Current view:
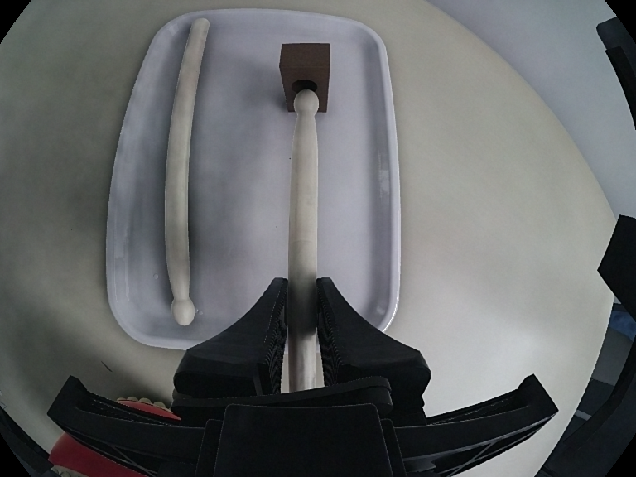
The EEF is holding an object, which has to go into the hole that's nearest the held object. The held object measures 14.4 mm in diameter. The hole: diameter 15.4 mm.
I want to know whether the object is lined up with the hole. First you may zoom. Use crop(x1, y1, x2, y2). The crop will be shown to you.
crop(250, 60, 350, 160)
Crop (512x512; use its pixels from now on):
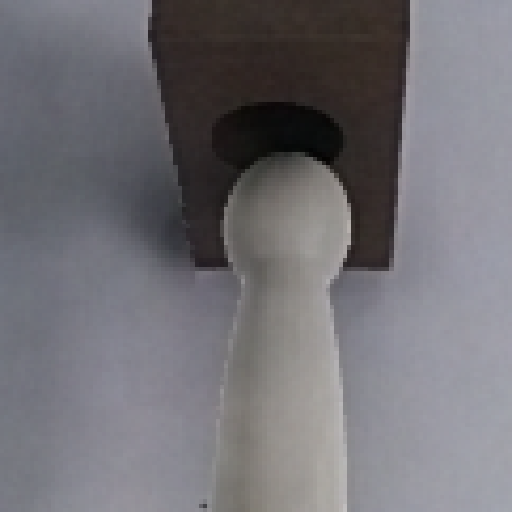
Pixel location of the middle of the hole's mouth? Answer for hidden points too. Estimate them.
(276, 140)
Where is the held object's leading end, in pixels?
(289, 161)
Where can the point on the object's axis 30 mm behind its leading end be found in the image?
(282, 377)
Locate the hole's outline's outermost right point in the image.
(344, 143)
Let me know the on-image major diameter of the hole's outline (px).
135 px
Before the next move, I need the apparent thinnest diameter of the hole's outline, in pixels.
74 px
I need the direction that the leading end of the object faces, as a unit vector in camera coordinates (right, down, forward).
[0.01, -1.00, 0.10]
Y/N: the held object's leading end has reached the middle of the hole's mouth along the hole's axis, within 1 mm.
yes
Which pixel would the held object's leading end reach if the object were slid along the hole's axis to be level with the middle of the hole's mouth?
(289, 156)
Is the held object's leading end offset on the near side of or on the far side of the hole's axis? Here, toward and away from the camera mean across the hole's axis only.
far side
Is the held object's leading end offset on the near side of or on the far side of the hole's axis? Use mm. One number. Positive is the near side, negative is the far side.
-3.2
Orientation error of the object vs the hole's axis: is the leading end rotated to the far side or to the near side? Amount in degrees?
far side, 3.5°
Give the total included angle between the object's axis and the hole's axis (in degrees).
3.5°
